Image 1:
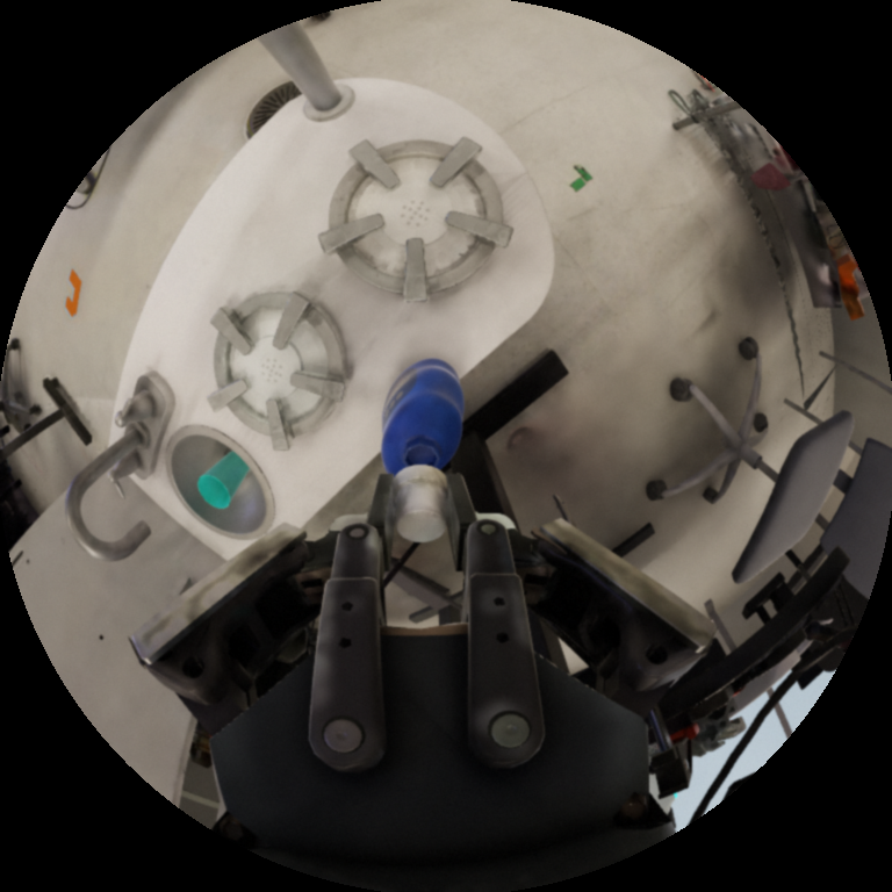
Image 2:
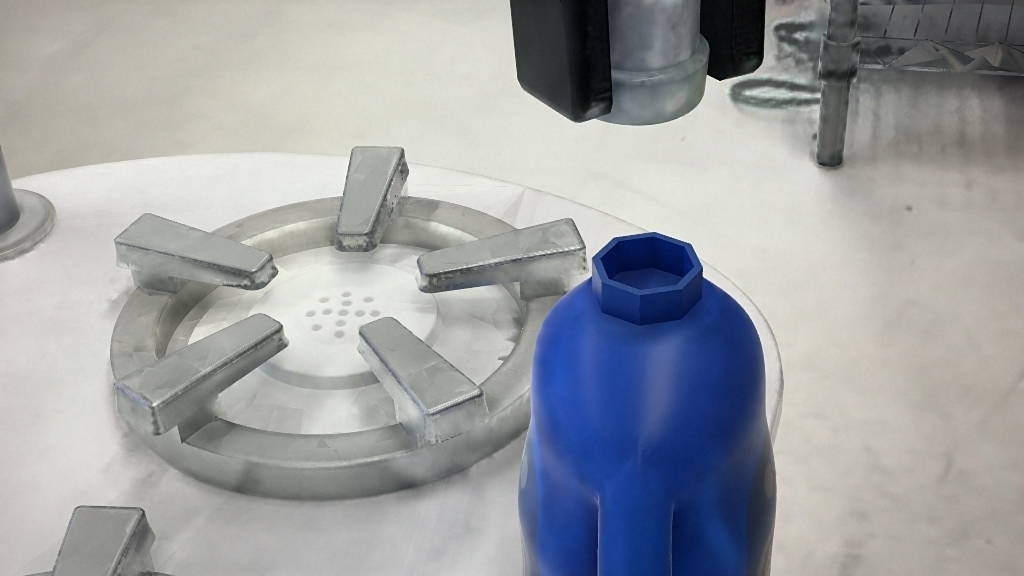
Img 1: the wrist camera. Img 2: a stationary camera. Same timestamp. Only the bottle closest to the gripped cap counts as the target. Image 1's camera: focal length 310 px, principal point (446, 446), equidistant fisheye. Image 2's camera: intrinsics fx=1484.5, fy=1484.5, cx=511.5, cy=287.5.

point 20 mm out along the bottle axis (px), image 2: (647, 164)
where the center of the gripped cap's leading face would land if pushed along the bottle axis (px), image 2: (630, 246)
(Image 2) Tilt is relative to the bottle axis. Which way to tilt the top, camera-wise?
Away from the camera.
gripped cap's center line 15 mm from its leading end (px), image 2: (637, 7)
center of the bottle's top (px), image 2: (646, 261)
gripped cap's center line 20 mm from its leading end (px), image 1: (421, 521)
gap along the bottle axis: 32.1 mm
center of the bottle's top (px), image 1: (421, 459)
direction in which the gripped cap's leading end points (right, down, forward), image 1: [-0.07, -0.58, 0.81]
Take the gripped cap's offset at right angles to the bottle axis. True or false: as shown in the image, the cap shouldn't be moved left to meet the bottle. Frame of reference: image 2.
True
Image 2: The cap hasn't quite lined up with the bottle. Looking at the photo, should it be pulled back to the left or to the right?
It should be pulled back to the right.
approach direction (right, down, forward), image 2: [0.05, 0.82, 0.58]
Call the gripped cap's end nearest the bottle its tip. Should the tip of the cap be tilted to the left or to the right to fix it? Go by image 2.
The tip should be tilted to the right.
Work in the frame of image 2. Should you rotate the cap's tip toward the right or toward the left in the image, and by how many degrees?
Toward the right, 4°
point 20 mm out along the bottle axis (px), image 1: (420, 481)
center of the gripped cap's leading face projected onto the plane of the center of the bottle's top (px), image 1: (421, 450)
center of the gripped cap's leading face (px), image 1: (420, 486)
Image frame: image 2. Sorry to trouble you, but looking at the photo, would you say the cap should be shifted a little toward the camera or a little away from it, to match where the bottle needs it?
toward
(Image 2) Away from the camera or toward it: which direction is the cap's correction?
Toward the camera.
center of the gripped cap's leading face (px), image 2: (630, 86)
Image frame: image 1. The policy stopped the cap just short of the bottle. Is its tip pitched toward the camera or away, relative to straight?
Its tip is pitched toward the camera.
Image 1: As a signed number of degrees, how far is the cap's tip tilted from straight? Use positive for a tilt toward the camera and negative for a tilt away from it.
+7°
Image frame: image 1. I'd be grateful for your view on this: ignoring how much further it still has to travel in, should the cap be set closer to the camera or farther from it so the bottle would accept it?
farther
